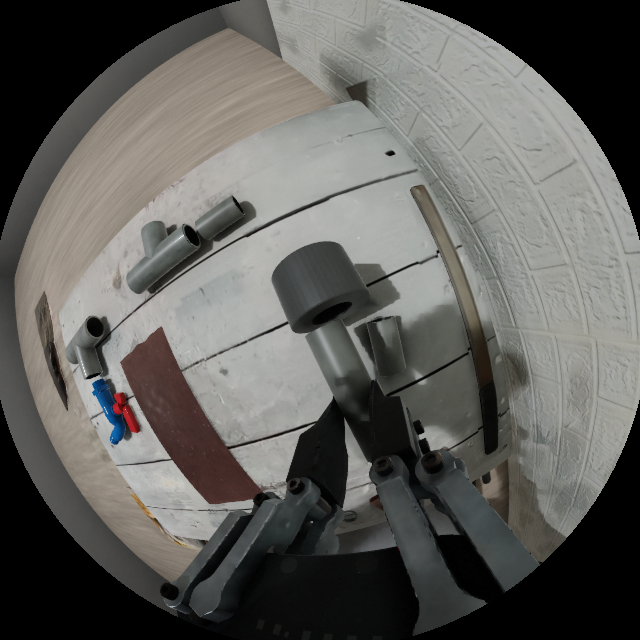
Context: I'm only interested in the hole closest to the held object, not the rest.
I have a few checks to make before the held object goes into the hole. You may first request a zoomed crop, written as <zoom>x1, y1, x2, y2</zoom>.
<zoom>230, 250, 420, 440</zoom>
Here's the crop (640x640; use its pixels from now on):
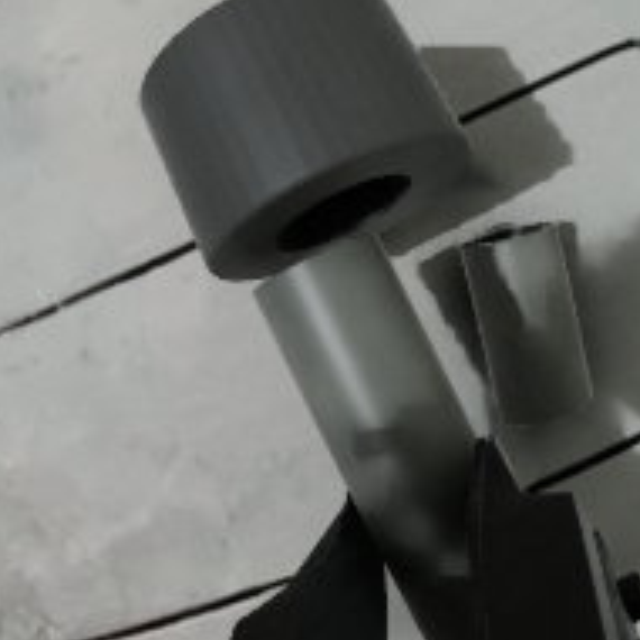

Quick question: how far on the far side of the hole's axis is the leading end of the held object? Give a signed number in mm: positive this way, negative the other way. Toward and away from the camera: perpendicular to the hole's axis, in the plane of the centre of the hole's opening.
3

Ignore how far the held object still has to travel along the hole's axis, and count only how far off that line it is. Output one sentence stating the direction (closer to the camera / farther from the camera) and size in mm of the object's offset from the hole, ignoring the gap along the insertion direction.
The object is 3 mm farther from the camera.

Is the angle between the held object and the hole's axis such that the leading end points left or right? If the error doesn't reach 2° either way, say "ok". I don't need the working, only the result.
ok

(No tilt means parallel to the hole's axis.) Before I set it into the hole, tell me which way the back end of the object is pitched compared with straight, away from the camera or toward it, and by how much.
Away from the camera by 7.0°
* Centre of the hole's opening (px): (343,215)
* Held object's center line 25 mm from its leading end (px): (385,407)
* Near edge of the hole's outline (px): (335,193)
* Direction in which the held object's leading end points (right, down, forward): [-0.44, -0.89, 0.15]
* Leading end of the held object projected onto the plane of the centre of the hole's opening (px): (303,240)
